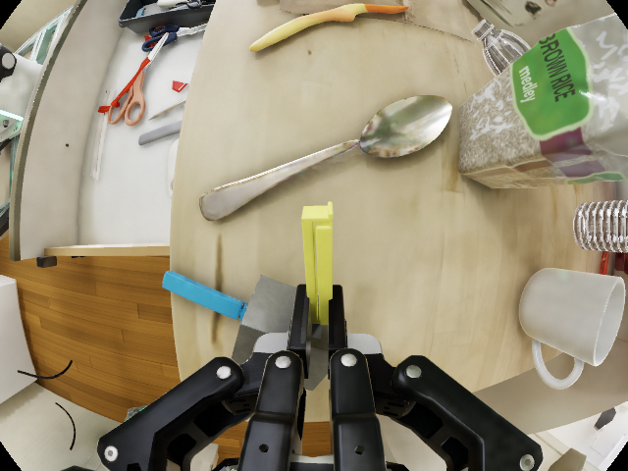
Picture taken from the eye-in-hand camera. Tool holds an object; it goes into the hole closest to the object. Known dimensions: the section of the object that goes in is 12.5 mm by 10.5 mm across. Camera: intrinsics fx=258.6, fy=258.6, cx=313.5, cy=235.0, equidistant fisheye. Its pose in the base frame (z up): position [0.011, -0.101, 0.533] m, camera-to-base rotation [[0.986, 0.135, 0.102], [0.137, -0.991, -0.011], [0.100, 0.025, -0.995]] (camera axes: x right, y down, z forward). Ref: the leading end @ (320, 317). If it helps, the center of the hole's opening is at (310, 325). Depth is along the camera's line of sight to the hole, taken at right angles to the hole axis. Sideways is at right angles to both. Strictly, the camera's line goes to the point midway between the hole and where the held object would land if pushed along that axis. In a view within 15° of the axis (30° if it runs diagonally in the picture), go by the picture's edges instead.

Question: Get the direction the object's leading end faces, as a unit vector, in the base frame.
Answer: [0.21, -0.86, -0.47]

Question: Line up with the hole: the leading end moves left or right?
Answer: left

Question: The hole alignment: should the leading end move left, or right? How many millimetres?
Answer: left, 2.1 mm

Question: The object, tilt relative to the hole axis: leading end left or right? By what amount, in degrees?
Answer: right, 21.0 degrees

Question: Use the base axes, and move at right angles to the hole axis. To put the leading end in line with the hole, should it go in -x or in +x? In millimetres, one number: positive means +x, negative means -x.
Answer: -1.5

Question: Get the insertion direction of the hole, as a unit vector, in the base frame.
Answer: [-0.19, -0.86, -0.47]

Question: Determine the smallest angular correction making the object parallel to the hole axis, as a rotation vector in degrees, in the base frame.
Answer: [0, 11, -20]

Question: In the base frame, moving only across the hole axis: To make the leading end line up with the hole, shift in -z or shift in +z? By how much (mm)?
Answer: -z, 1.4 mm

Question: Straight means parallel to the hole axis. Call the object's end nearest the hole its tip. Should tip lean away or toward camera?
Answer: toward

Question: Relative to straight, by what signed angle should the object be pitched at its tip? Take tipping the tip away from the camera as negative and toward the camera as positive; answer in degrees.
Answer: +9.4°

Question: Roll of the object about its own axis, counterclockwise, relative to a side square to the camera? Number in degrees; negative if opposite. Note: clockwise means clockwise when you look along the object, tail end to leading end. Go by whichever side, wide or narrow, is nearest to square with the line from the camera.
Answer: -2.4
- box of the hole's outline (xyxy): [299, 315, 322, 338]
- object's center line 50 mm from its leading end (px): (317, 222)

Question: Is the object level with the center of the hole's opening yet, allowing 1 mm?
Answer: no
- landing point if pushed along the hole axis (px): (313, 329)
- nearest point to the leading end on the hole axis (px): (317, 314)
